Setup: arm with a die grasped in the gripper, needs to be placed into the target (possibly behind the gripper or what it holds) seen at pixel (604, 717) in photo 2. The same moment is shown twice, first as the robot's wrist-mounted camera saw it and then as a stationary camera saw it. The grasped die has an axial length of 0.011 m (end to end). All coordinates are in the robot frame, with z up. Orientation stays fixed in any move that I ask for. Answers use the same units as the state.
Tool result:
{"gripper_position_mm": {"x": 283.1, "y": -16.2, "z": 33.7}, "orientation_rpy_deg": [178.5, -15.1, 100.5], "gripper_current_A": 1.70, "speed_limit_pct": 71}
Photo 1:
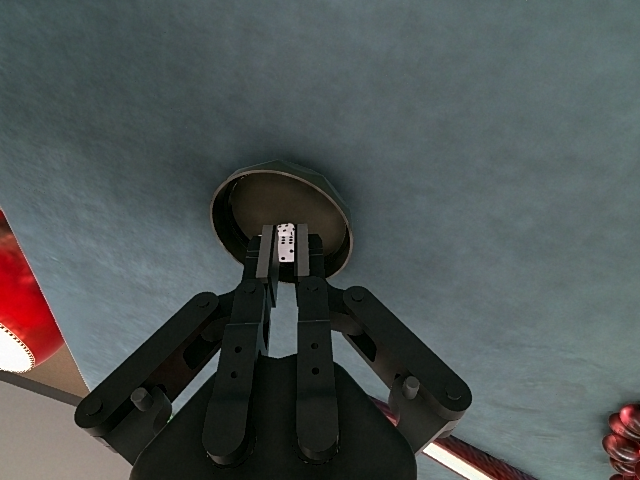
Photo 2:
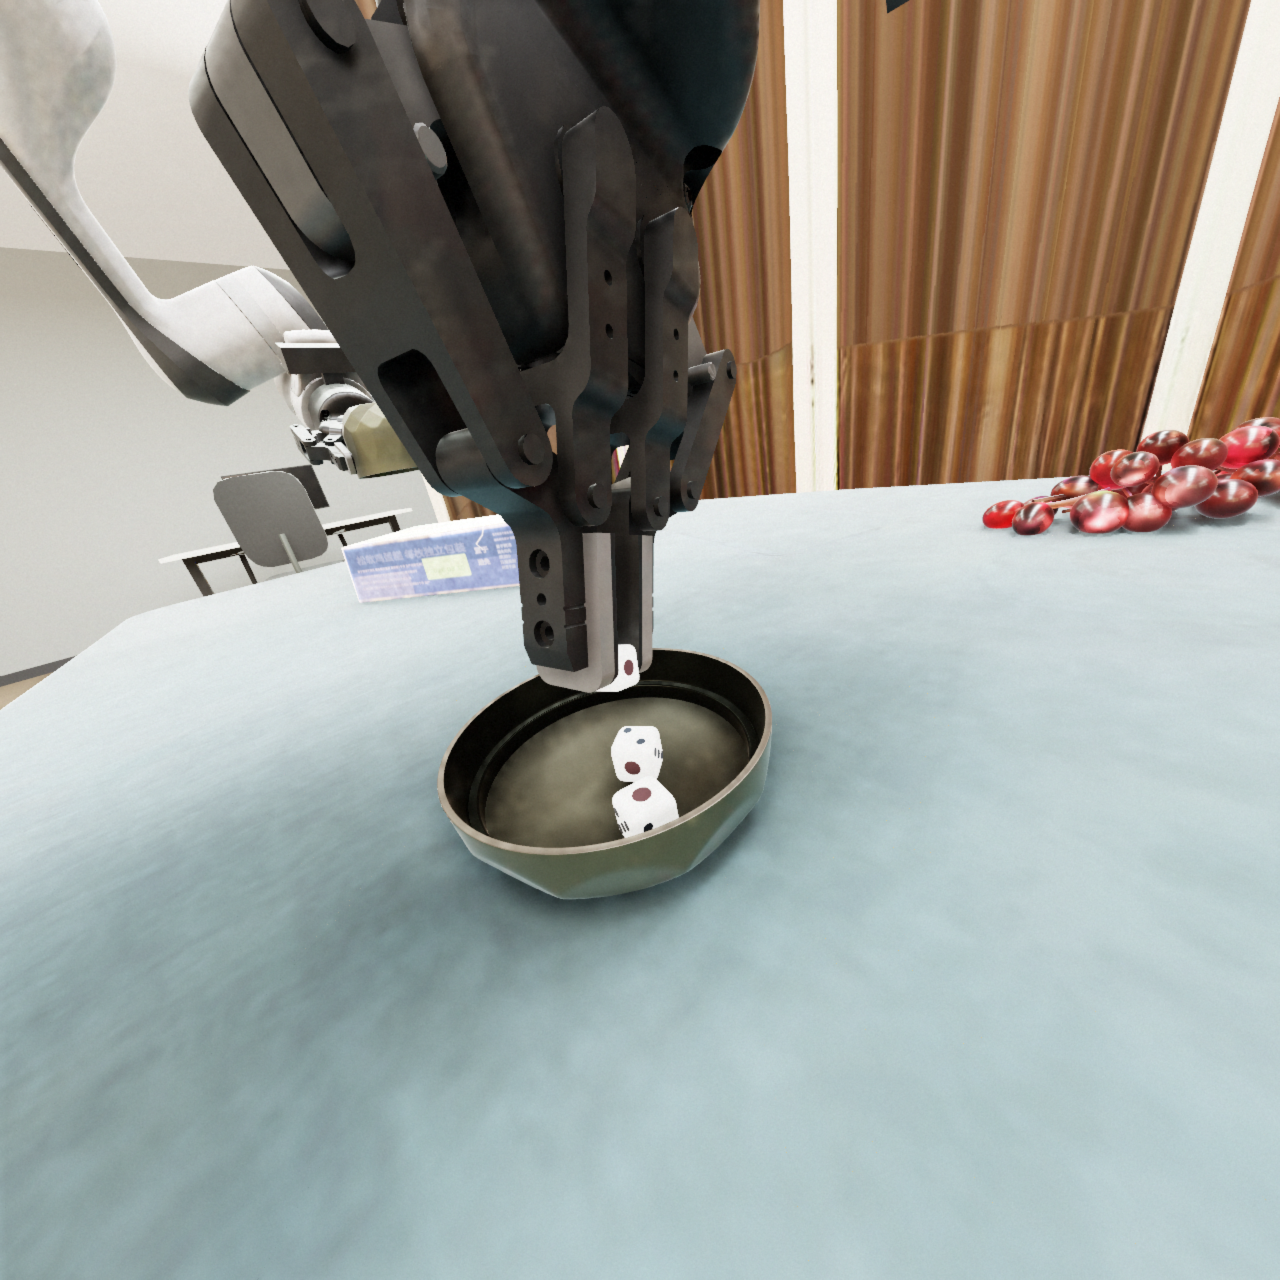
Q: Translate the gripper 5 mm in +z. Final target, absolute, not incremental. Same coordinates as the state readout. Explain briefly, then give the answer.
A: Now at {"x": 283.1, "y": -16.2, "z": 33.7}
Move by {"x": 0.0, "y": 0.0, "z": 5.0}
x: 283.1 + 0.0 = 283.1
y: -16.2 + 0.0 = -16.2
z: 33.7 + 5.0 = 38.7
So: {"x": 283.1, "y": -16.2, "z": 38.7}
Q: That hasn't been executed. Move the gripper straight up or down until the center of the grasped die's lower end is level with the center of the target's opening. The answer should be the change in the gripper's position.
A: {"x": 0.0, "y": 0.0, "z": -5.1}
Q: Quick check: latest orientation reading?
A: [178.5, -15.1, 100.5]
